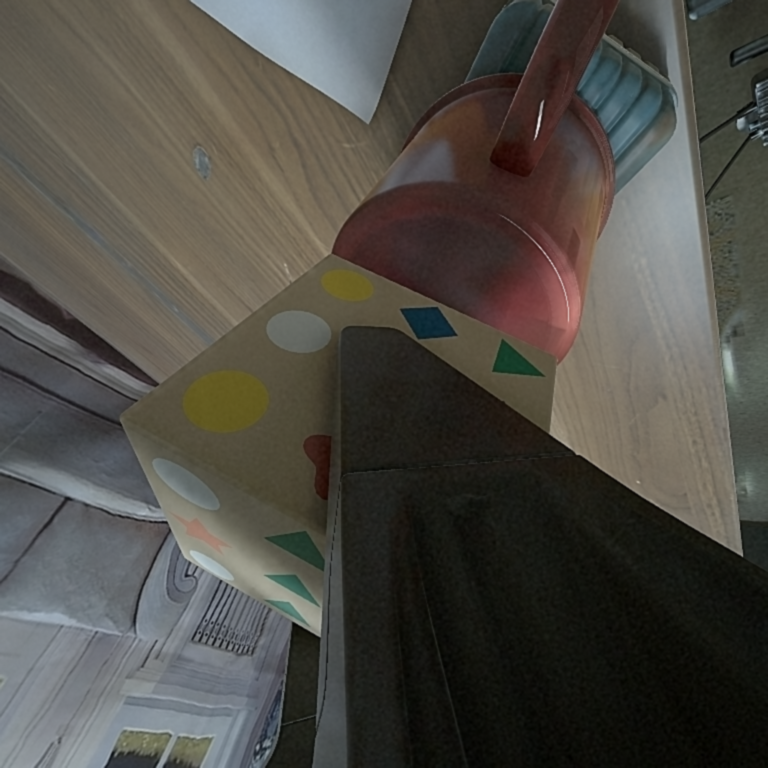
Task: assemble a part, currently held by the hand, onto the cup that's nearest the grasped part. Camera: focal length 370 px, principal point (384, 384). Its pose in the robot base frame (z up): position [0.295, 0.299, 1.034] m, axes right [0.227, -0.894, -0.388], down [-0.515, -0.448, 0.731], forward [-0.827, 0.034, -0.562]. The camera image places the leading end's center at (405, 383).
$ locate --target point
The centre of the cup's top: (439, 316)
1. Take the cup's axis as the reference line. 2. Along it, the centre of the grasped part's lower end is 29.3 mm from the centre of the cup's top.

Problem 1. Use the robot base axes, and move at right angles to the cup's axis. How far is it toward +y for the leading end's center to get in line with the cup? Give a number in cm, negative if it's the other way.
-0.03

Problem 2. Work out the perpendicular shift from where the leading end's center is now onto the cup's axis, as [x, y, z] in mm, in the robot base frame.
[0.5, -0.3, 0.0]

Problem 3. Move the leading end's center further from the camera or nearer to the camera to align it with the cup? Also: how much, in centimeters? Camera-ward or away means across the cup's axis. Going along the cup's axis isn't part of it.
0.05 cm nearer

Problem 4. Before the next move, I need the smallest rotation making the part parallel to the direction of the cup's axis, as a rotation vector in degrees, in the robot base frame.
[3, -10, 0]

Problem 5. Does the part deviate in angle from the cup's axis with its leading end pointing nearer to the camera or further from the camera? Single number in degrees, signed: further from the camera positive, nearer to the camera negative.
9.6

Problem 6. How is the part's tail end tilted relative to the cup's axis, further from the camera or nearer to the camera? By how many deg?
9.6° nearer

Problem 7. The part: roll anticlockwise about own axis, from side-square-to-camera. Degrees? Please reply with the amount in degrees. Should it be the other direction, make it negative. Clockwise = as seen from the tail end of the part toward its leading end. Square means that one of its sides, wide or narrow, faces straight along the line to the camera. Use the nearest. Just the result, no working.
4.3
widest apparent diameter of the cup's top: 259 px
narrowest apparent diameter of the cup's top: 202 px
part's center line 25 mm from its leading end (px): (368, 450)
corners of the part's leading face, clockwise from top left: (330, 250), (560, 355), (459, 479), (308, 401)
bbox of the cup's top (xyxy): [327, 185, 577, 398]
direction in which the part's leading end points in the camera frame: [0.38, -0.61, 0.69]
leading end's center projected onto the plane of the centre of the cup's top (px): (437, 317)
